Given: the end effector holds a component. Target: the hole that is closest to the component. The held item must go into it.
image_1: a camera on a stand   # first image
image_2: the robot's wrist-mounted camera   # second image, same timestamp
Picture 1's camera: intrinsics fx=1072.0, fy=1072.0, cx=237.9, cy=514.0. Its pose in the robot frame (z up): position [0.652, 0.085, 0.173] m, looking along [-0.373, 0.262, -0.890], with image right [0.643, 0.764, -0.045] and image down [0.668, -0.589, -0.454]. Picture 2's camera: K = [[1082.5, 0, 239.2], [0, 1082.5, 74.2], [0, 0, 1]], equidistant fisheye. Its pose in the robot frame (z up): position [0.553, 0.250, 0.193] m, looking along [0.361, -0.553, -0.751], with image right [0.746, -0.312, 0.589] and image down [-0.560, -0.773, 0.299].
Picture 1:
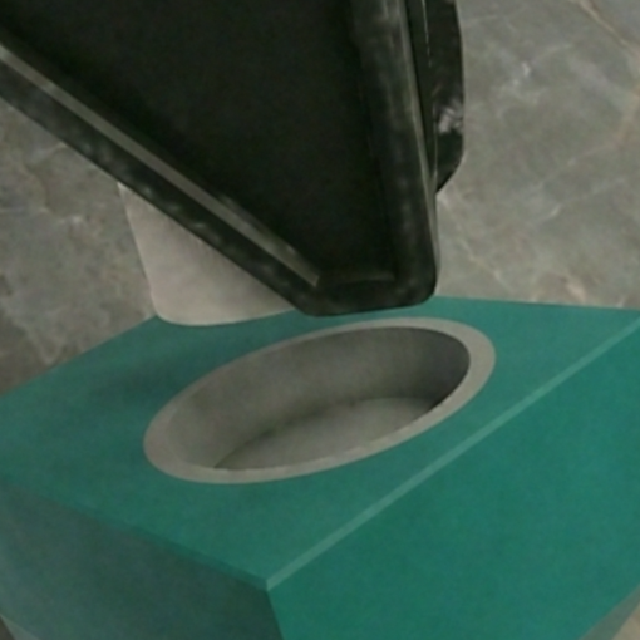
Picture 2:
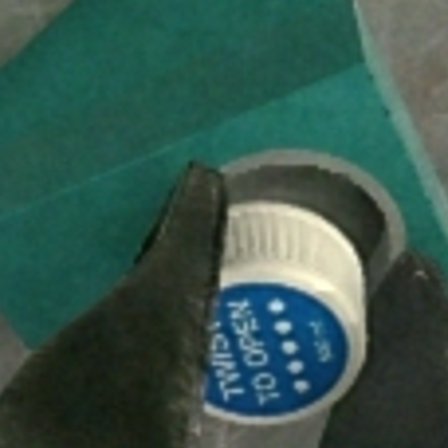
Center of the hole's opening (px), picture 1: (313, 391)
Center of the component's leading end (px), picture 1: (293, 267)
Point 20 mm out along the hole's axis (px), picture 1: (262, 210)
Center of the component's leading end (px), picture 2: (261, 286)
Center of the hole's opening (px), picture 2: (287, 252)
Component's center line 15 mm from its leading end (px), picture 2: (259, 350)
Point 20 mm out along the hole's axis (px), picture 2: (290, 330)
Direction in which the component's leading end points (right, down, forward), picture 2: [0.03, -0.43, 0.90]
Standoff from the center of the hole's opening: 12.3 mm
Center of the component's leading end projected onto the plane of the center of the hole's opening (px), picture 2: (261, 240)
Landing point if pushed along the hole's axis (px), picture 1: (322, 372)
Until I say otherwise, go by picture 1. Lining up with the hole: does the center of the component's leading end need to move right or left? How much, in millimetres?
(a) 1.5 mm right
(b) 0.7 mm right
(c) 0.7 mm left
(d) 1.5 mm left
d
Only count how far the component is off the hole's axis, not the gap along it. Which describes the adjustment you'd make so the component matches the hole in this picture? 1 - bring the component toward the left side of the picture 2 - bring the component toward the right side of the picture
1
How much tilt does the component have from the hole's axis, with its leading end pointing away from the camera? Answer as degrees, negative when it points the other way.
-0.9
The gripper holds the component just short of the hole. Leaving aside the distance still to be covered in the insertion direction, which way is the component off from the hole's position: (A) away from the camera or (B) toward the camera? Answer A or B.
A
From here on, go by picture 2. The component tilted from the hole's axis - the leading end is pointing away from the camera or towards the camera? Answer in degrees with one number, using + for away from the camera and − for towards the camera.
0.5
